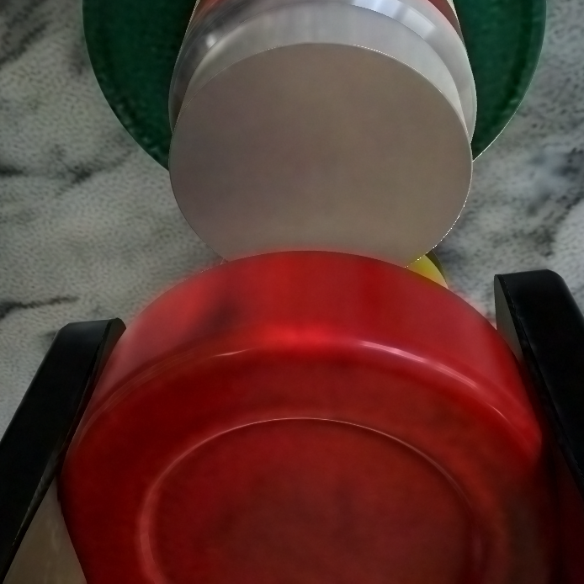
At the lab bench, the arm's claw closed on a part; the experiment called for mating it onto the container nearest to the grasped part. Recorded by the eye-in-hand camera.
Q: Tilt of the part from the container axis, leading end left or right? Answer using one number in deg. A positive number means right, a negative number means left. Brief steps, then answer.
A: Leading end at [311, 437]
10 mm back along its center line: [308, 519]
If it were straight, that would be at [308, 533]
The difference has a component of 0.3 px right
At about 11.19 px/mm, that's 0.3 / 11.19 = 0.0 mm
Its back end leans asin(0.0 / 10) = 0° that way
So: 0

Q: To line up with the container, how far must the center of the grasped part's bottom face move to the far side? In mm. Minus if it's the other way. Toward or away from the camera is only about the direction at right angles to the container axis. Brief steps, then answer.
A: Leading end at [311, 437], container at [318, 178]
Gap along the axis ≈ 33.8 mm
Pushed straight on, it lands at [317, 222]
Its miss has a component of 43.8 px to the far side
Scale that way ≈ 5.91 px/mm
Offset = 43.8 / 5.91 = 7.4 mm
So: -7.4

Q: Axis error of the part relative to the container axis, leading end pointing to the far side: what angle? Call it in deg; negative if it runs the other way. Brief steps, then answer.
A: If it were straight, the part would be seen about 54° from end-on
It's seen about 43° from end-on
Its back end leans 54 - 43 = 11° to the near side, so its leading end points to the far side
So: 11
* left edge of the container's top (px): [167, 173]
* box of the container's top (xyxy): [166, 42, 473, 287]
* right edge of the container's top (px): [473, 184]
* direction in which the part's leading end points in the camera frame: [0.07, -0.40, 0.91]
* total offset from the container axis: 7.4 mm
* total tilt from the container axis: 11°
